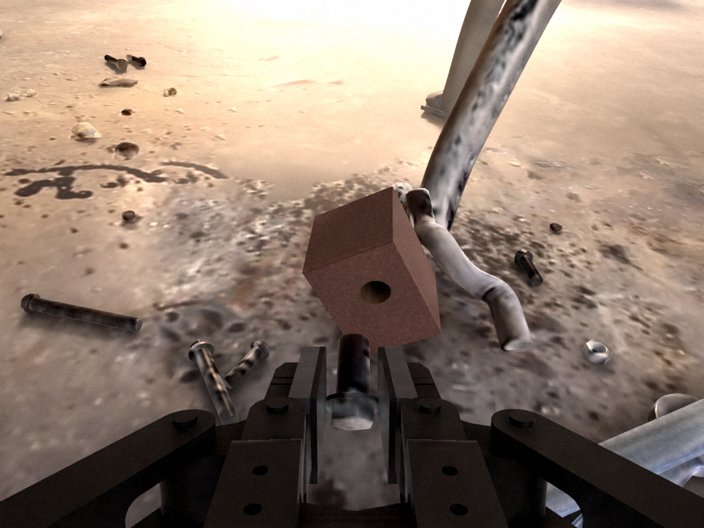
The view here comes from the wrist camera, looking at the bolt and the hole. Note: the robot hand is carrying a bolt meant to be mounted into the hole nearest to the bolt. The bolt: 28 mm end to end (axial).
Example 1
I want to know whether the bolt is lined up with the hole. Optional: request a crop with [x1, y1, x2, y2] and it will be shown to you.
[270, 170, 540, 440]
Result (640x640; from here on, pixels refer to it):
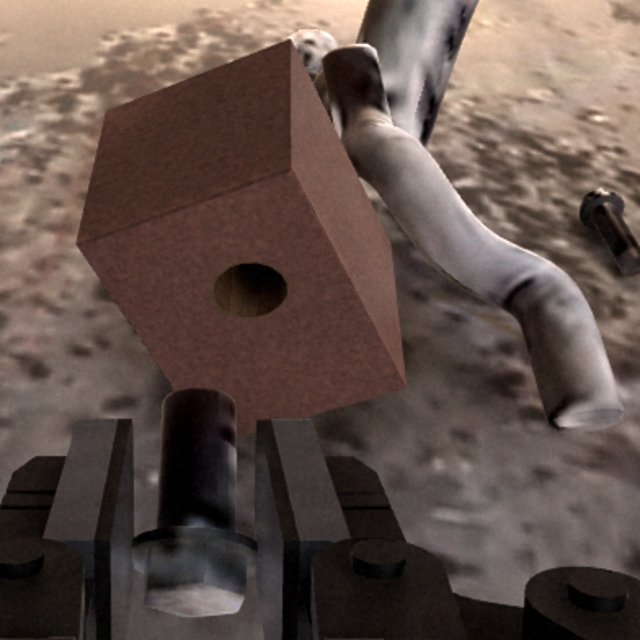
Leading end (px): (199, 403)
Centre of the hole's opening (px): (249, 290)
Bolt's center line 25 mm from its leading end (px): (190, 580)
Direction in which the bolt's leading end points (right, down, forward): [0.05, -0.80, 0.59]
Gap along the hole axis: 27.3 mm
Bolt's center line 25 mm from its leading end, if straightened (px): (187, 551)
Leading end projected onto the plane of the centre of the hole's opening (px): (209, 278)
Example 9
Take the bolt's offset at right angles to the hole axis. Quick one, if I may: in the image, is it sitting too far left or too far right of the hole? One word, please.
left
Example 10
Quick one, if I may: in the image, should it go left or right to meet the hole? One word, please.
right
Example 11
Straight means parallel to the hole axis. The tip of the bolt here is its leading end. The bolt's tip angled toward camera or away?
toward
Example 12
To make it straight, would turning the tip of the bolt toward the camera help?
No
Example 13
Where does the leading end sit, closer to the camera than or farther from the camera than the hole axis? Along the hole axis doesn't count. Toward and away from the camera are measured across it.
Closer
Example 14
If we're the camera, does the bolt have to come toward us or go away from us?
away from us
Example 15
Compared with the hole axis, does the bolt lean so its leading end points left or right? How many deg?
Left, 1 deg
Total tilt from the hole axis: 17 deg
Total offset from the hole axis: 6.7 mm
